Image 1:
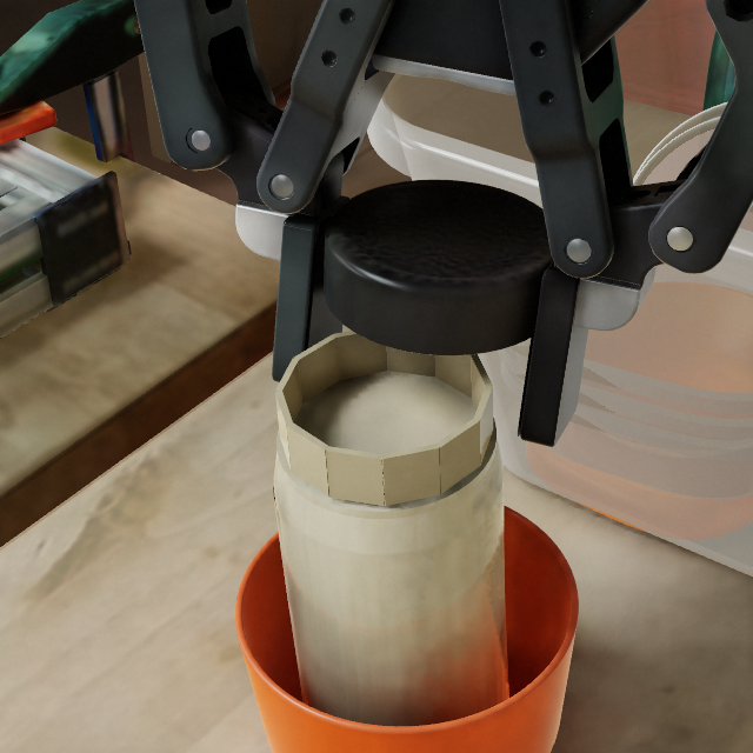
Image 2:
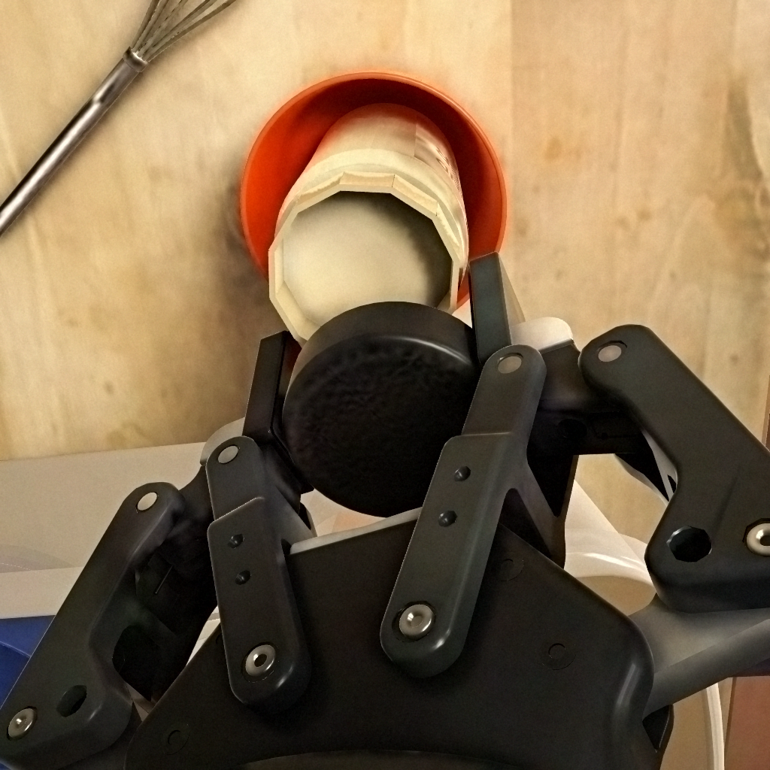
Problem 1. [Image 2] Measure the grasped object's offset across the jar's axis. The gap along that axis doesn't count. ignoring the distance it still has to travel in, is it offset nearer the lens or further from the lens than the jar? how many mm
further from the lens, 24.2 mm
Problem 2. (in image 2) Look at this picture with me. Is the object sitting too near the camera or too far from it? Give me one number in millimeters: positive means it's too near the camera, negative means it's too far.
-24.2 mm
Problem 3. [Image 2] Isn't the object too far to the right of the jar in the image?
Yes
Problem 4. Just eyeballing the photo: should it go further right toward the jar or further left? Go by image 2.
It should go further left.
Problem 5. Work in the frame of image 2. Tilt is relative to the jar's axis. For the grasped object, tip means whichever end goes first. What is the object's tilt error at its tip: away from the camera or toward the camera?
The tip is off by 7° toward the camera.
